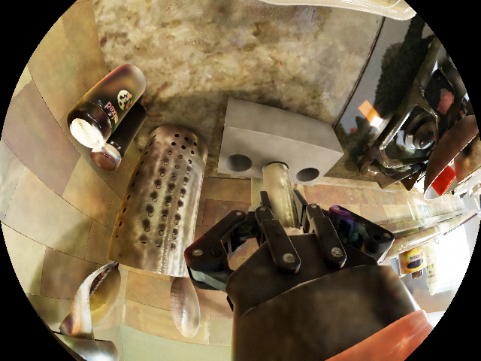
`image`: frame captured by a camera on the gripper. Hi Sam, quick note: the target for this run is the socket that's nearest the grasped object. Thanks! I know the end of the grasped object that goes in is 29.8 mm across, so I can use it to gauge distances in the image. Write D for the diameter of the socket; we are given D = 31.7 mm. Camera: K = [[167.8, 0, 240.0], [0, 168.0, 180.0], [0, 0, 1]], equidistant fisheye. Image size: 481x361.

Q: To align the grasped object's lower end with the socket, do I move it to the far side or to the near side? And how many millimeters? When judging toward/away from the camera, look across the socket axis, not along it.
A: Far side, 4 mm

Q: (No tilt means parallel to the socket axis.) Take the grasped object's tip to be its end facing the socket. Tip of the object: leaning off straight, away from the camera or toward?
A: Away

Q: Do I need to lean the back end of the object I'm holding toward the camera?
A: No.

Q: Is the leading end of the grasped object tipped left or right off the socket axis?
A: Left

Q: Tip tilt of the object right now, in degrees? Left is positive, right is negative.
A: +3°
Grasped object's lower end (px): (275, 172)
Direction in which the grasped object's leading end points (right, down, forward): [0.03, -0.72, 0.69]
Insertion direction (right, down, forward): [0.03, -0.84, 0.54]
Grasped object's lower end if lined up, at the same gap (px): (276, 174)
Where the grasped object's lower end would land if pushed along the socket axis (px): (275, 167)
